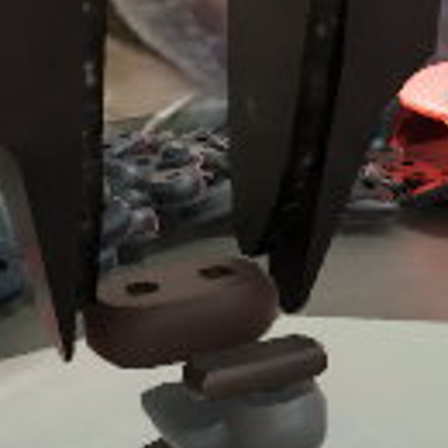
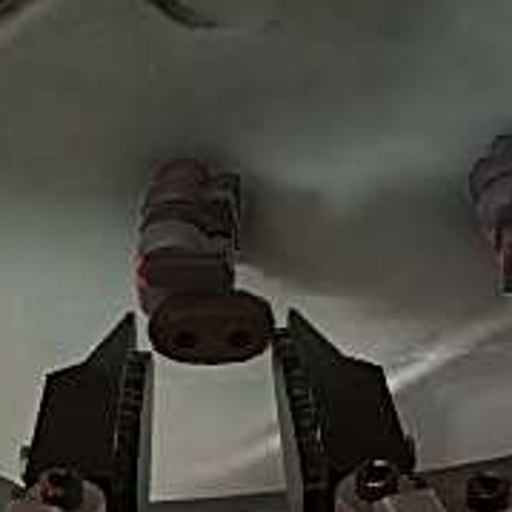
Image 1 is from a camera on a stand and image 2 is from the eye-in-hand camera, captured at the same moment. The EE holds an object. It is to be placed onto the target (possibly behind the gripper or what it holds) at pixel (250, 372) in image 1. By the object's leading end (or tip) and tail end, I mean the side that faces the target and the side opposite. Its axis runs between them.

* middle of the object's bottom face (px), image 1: [184, 340]
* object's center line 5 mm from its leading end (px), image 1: [180, 298]
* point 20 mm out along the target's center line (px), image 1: [239, 203]
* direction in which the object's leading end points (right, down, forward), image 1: [0.07, 0.96, 0.28]
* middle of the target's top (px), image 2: [172, 287]
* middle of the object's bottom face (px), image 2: [211, 313]
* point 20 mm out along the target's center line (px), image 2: [171, 363]
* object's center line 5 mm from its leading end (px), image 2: [212, 331]
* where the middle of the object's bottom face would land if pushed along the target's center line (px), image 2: [210, 296]
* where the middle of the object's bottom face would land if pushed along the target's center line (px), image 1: [187, 379]
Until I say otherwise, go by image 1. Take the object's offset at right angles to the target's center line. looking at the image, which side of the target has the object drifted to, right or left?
left
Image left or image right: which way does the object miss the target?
Image left
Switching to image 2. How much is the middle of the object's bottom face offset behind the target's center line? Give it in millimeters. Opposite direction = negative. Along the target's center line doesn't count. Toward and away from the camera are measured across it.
2.2
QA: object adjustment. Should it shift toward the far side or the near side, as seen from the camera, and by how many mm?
Near side, 2.2 mm
